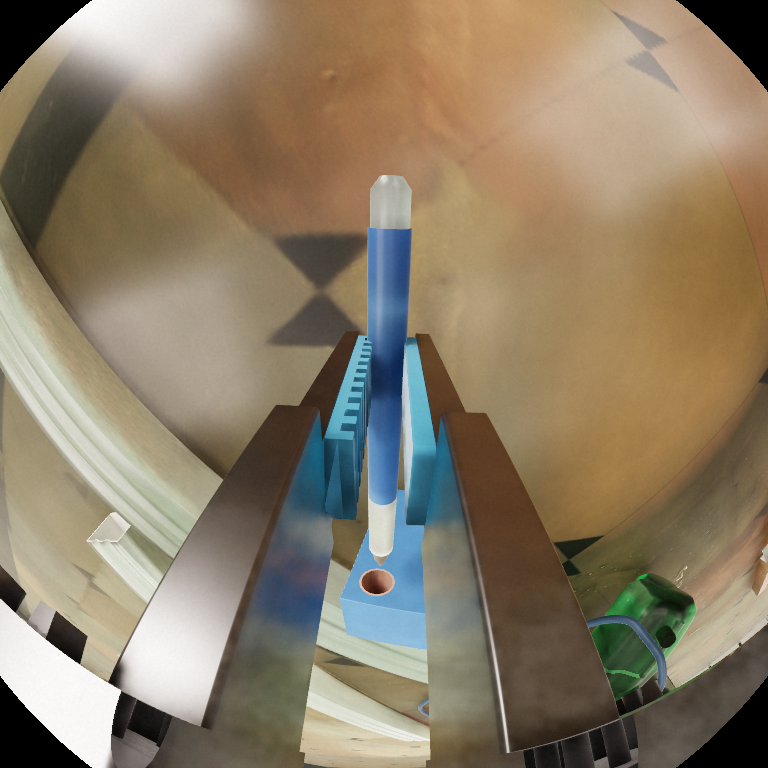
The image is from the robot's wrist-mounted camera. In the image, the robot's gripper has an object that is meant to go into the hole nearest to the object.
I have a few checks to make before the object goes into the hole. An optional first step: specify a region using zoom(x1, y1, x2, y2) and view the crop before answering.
zoom(320, 510, 420, 610)
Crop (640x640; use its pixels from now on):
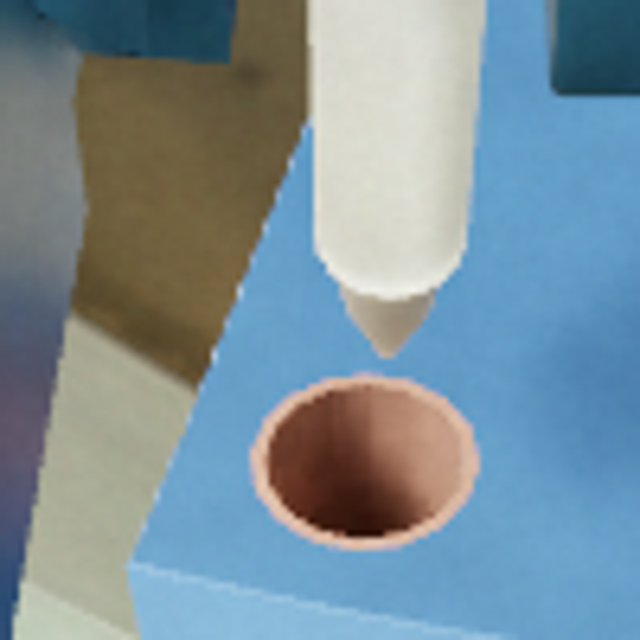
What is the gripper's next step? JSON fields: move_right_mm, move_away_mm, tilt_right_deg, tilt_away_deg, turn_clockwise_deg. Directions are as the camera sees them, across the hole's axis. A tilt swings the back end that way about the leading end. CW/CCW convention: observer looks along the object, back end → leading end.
{"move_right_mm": -1.9, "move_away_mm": -0.1, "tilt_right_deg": -1, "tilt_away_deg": 9, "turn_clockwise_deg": 0}
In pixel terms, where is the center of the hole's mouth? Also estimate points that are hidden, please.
(364, 459)
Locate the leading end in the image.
(387, 353)
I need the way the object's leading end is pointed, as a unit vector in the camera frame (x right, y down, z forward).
[-0.02, 0.87, 0.50]
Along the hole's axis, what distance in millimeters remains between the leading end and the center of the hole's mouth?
13.8 mm
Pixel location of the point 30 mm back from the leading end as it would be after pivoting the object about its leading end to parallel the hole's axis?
(380, 69)
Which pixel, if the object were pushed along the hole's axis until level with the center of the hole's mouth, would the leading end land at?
(389, 458)
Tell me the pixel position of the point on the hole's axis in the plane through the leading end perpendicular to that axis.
(360, 354)
